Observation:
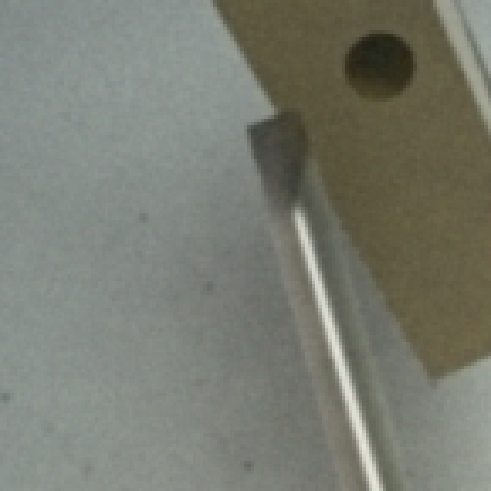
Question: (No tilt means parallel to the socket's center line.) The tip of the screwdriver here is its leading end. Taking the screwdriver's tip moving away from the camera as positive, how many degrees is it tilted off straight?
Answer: -15°
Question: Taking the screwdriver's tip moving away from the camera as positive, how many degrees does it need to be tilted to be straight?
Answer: 15°
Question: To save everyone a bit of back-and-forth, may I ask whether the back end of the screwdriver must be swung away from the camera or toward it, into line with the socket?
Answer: Toward
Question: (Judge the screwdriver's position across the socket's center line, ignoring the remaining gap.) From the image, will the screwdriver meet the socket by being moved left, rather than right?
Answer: No
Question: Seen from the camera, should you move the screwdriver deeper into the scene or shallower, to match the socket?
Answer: Deeper
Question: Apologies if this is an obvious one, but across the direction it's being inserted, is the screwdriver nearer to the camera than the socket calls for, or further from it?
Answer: nearer
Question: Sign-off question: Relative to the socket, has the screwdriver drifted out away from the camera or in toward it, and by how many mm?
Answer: In toward the camera, 3.2 mm
